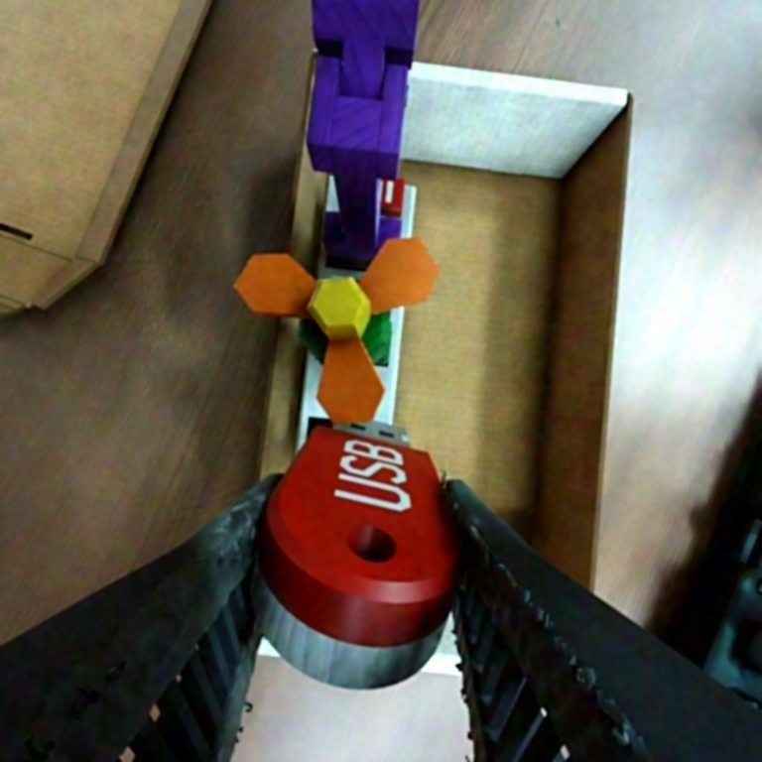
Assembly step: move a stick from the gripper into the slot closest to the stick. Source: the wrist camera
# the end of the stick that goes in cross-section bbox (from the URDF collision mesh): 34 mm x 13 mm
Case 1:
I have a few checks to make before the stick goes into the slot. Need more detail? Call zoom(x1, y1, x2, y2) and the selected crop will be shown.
zoom(190, 280, 550, 640)
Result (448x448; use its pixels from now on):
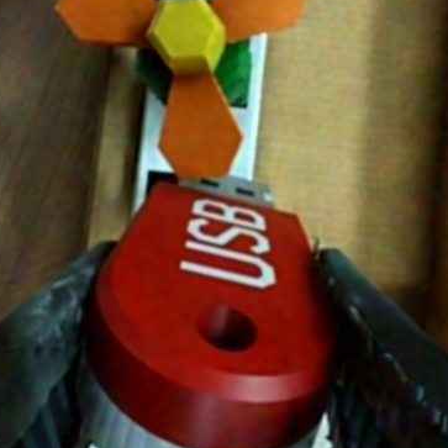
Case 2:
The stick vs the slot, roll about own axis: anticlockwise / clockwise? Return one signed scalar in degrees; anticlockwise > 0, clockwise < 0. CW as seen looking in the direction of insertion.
-9
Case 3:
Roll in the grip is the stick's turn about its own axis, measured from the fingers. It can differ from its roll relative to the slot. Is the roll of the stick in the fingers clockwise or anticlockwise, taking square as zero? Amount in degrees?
12° clockwise
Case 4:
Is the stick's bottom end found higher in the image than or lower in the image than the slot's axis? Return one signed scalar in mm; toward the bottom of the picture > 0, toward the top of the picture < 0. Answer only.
-7
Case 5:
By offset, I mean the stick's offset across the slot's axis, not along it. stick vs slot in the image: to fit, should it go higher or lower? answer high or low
low
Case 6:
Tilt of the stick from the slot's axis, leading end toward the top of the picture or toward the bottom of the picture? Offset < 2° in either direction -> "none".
up
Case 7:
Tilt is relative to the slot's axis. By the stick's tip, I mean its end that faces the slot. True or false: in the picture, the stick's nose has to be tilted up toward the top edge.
False
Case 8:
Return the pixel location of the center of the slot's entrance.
[191, 198]
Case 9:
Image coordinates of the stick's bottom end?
[224, 187]
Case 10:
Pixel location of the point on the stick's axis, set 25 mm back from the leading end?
[222, 211]
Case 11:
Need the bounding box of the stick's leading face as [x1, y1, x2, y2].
[180, 163, 268, 211]
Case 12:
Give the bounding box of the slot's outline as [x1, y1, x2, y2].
[147, 174, 235, 221]
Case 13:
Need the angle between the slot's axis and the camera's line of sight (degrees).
10
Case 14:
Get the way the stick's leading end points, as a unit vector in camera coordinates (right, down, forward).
[-0.01, -0.17, 0.98]
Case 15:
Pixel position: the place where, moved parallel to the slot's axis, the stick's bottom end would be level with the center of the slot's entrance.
[224, 182]
